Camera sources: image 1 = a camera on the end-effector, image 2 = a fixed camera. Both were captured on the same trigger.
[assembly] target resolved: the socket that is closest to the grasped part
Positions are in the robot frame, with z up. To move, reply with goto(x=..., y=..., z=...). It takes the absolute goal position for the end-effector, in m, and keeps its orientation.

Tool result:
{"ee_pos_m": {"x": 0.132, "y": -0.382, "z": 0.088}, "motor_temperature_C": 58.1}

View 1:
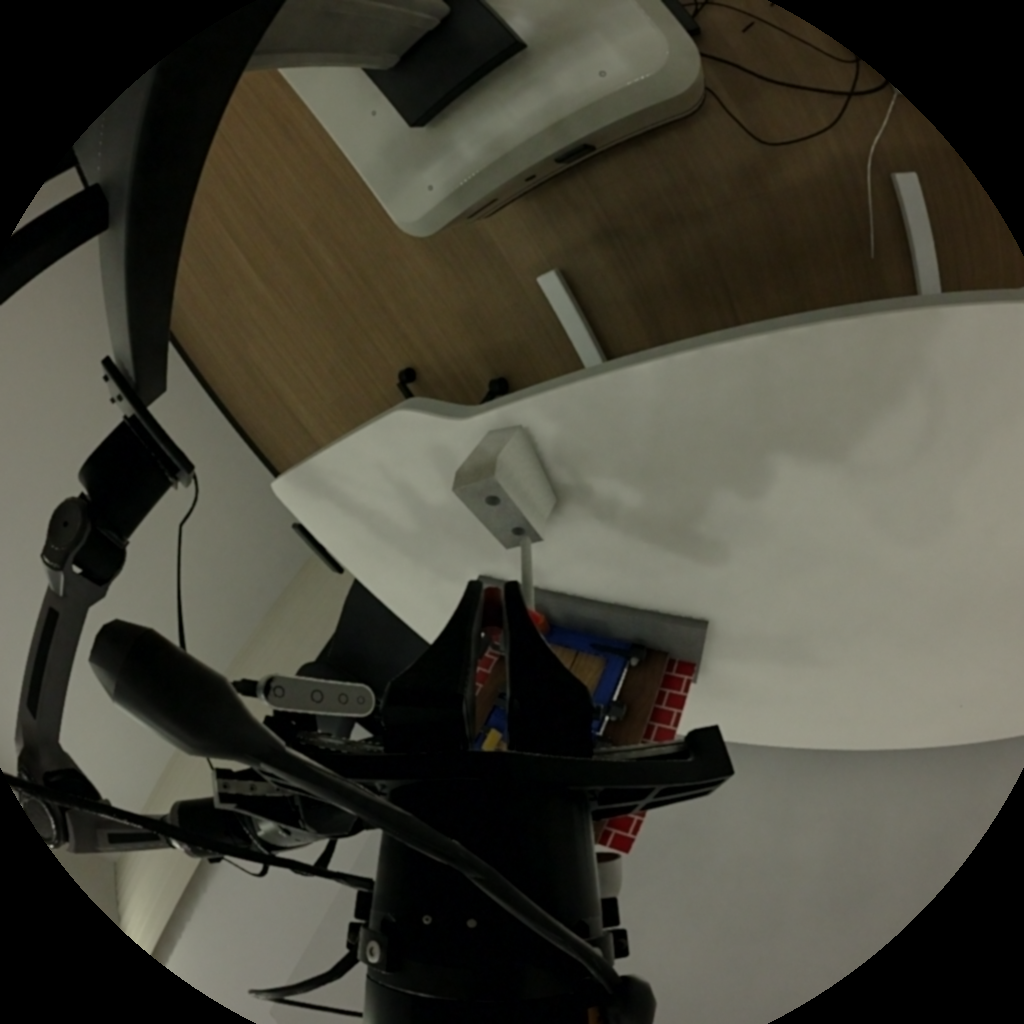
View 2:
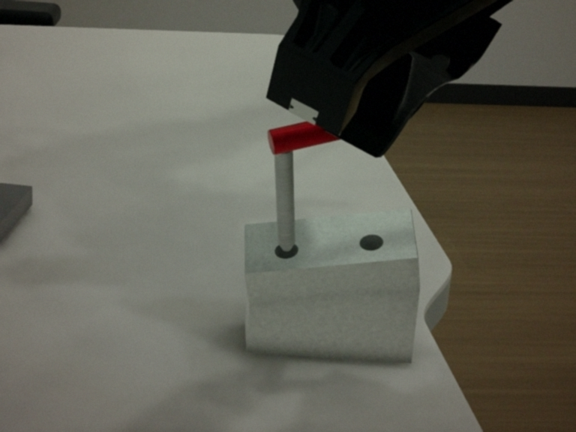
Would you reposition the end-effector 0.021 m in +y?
goto(x=0.132, y=-0.361, z=0.088)
